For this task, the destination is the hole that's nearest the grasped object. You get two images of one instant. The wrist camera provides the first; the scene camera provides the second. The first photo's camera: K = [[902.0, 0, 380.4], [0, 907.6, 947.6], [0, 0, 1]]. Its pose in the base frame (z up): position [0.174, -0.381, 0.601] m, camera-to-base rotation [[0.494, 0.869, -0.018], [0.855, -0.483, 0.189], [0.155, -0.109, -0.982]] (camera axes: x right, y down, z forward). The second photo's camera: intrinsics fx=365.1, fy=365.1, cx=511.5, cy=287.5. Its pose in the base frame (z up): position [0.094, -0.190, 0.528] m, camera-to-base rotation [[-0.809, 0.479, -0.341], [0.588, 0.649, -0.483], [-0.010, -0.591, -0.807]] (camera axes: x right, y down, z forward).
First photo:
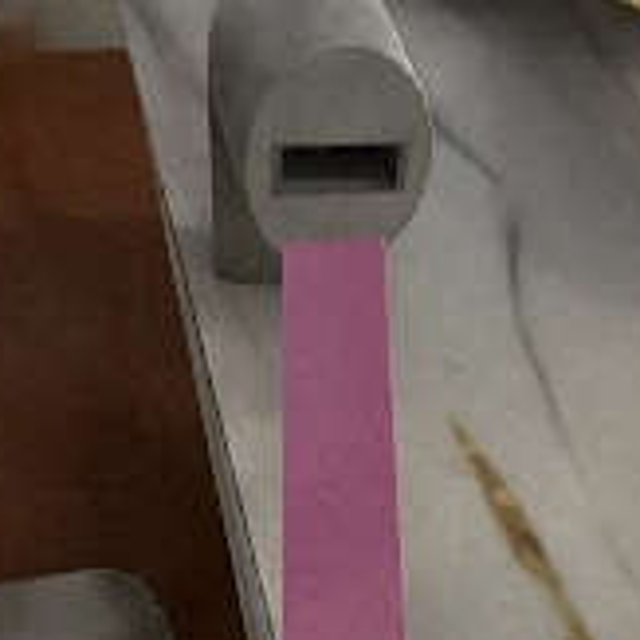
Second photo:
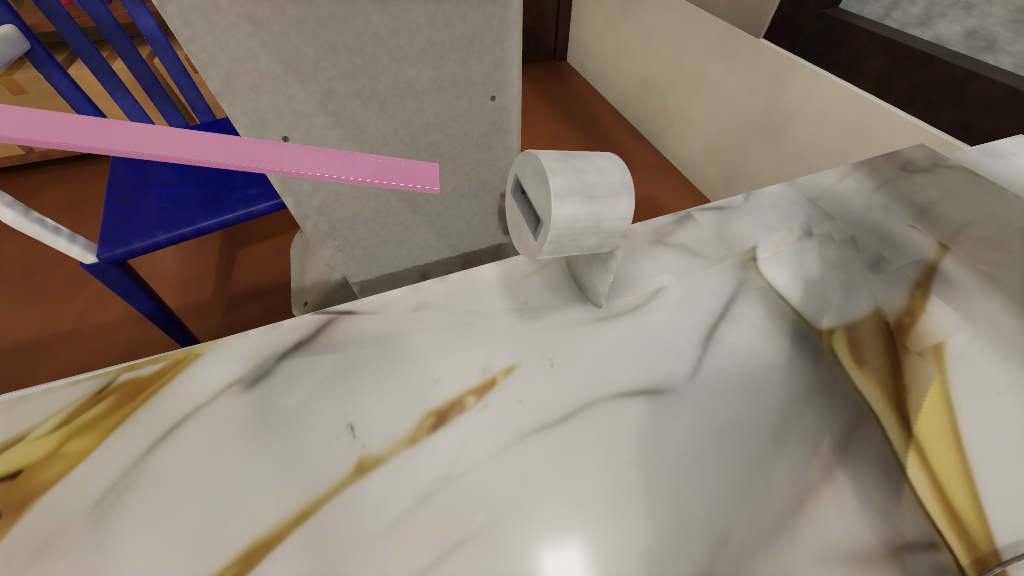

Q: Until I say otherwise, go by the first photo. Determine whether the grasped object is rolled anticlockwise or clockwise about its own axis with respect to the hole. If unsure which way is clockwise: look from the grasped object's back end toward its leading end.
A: anticlockwise
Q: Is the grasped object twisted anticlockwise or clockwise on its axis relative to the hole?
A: anticlockwise
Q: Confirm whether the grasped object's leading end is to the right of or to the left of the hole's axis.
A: left
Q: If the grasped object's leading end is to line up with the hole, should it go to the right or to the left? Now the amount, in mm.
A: 6 mm right
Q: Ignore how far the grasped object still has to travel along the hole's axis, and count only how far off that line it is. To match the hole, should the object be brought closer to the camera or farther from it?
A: Farther
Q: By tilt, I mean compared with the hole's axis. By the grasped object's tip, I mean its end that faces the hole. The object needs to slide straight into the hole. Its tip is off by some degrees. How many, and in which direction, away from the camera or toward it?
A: 6 degrees, away from the camera.
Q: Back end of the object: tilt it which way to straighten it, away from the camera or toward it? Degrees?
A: Away from the camera, 6°
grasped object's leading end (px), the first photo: [333, 244]
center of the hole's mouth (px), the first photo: [339, 169]
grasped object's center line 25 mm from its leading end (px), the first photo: [336, 338]
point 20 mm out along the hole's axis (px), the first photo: [364, 233]
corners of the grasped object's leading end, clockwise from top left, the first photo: [282, 240], [384, 235], [384, 247], [283, 252]
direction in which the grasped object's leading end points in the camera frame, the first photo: [-0.04, -0.94, 0.34]
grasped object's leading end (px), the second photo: [439, 178]
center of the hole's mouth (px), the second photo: [525, 206]
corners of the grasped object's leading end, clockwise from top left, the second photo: [439, 163], [439, 188], [439, 194], [439, 168]
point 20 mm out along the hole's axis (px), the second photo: [476, 208]
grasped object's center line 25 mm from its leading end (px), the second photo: [364, 168]
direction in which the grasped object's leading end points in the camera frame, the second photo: [0.97, 0.06, 0.24]
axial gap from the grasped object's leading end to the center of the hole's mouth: 32 mm
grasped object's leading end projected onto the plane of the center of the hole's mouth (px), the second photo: [520, 177]
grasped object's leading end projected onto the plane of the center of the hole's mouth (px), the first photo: [294, 137]
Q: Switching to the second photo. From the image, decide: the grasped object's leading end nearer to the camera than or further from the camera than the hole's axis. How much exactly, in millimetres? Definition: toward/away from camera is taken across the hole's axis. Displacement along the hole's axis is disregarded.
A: 4 mm further
